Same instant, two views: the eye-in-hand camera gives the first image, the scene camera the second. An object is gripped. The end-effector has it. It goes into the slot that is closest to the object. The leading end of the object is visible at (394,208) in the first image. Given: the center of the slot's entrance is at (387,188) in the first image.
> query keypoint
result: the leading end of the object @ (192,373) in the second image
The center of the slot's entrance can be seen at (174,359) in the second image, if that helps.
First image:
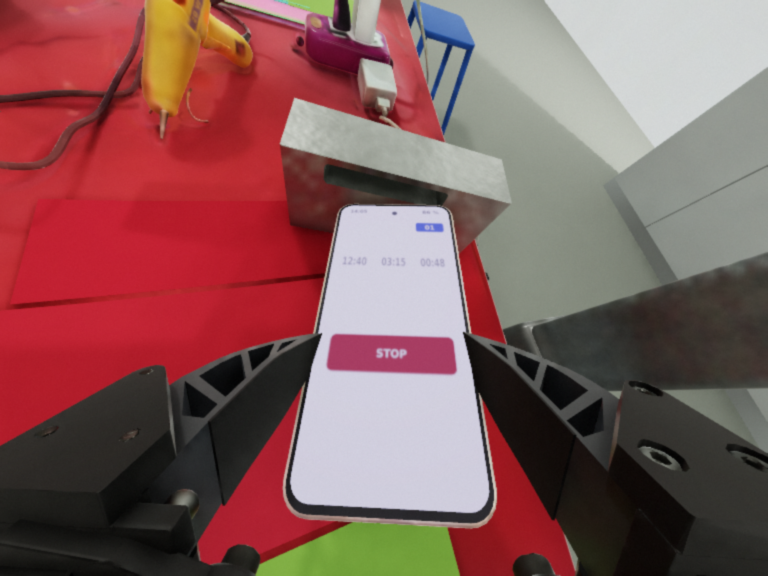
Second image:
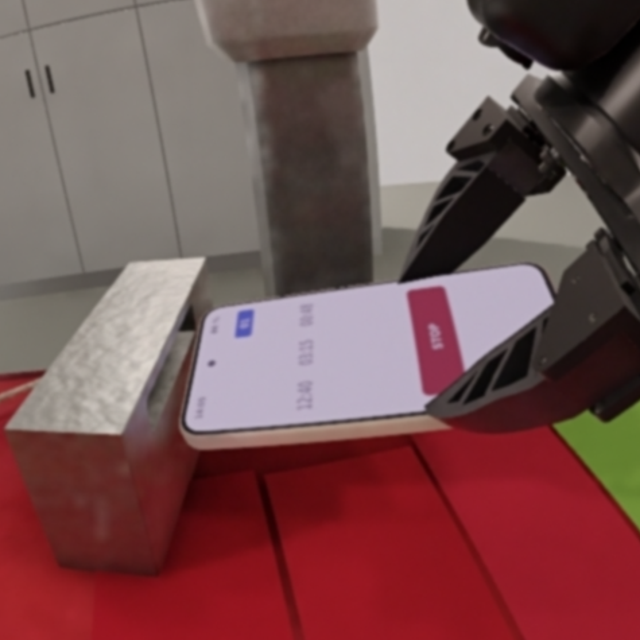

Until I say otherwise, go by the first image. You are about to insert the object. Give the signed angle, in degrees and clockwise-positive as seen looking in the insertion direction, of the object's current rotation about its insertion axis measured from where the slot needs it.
-16°

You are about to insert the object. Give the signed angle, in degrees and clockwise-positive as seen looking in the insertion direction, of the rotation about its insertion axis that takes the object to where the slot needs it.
+16°

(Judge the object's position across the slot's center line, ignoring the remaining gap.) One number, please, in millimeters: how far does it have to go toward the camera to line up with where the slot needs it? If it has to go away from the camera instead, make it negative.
+14.9 mm

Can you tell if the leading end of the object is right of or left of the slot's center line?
right

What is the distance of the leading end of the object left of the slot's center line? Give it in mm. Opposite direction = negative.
-5.5

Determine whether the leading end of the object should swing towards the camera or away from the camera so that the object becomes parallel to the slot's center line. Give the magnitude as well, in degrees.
towards, 8°

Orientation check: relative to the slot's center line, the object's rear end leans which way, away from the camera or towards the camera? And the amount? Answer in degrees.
towards, 8°
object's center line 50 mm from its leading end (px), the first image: (393,263)
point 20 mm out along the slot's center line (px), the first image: (386,211)
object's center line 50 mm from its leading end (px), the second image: (301,361)
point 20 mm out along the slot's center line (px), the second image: (220,359)
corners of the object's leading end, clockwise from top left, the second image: (199,314), (205,328), (183,442), (175,429)
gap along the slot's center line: 4.1 mm
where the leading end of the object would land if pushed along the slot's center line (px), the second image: (183,373)
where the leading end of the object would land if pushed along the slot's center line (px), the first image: (394,204)

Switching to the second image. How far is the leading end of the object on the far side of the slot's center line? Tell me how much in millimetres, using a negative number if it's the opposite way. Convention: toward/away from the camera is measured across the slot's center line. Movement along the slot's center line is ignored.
+14.6
